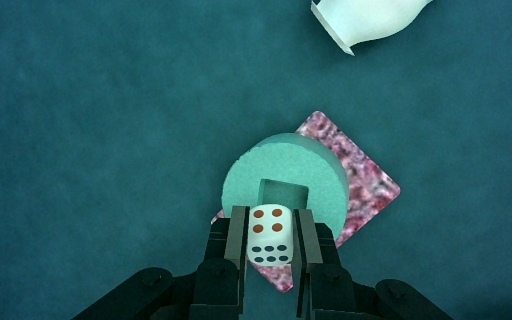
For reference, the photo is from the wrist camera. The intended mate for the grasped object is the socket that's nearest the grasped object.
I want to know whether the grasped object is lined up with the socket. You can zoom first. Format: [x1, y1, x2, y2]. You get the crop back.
[210, 110, 350, 250]
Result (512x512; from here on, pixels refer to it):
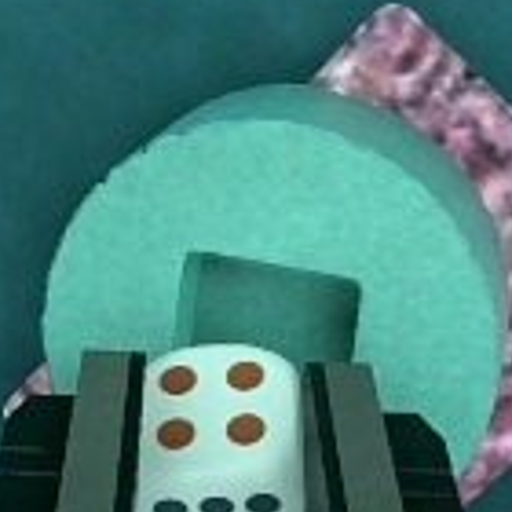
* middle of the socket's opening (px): [261, 349]
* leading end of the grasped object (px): [223, 392]
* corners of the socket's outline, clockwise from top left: [183, 247], [363, 279], [339, 450], [164, 415]
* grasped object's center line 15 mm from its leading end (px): [219, 504]
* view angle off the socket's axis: 22°
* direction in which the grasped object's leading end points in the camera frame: [0.06, -0.68, 0.73]
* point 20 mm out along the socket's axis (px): [225, 406]
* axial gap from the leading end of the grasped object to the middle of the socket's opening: 22.0 mm
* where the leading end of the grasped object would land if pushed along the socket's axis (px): [263, 331]
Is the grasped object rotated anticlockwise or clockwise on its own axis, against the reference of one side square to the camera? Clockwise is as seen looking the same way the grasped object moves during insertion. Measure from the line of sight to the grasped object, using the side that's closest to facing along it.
anticlockwise
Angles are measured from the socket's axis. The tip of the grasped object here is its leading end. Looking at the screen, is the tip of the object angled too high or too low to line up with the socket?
Too high
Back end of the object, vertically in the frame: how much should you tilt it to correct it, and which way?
29°, up
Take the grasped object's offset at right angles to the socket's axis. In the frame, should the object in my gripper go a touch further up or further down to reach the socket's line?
down
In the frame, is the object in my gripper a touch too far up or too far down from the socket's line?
up
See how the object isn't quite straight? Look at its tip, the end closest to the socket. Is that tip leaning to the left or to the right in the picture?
Left
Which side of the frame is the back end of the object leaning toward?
Right
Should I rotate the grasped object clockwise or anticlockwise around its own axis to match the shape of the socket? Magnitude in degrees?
clockwise, 9°
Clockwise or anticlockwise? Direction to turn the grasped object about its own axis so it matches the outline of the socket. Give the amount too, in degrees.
clockwise, 9°
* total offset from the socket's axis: 2.4 mm
